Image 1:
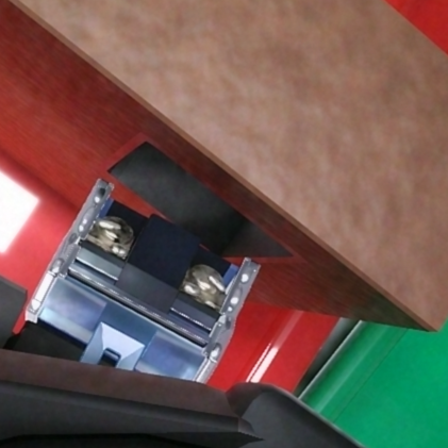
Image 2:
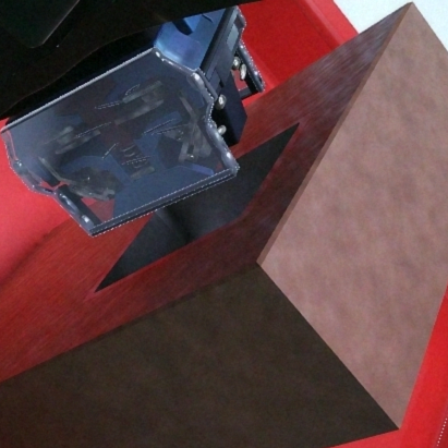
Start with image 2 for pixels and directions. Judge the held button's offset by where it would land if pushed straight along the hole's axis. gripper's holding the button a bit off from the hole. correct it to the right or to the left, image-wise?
to the left
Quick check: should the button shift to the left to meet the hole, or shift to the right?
It should shift to the left.
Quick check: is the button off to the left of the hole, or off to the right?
It's off to the right.
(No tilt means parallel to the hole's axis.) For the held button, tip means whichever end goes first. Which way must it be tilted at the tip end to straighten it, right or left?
right
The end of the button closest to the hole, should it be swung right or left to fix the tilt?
It should be swung right.
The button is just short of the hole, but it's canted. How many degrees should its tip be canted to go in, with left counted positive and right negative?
-3°
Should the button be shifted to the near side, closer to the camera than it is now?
No
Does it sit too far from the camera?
No.
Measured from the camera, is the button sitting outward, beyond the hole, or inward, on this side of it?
Inward
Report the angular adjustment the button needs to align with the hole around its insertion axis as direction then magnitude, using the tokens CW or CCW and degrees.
CW 9
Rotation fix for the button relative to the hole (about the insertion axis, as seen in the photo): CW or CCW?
CW
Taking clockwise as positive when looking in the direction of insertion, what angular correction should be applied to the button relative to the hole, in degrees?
9°
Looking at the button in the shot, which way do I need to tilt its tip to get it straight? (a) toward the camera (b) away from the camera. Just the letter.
a
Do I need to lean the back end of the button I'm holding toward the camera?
No.
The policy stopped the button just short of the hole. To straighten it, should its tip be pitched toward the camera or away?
Its tip should be pitched toward the camera.
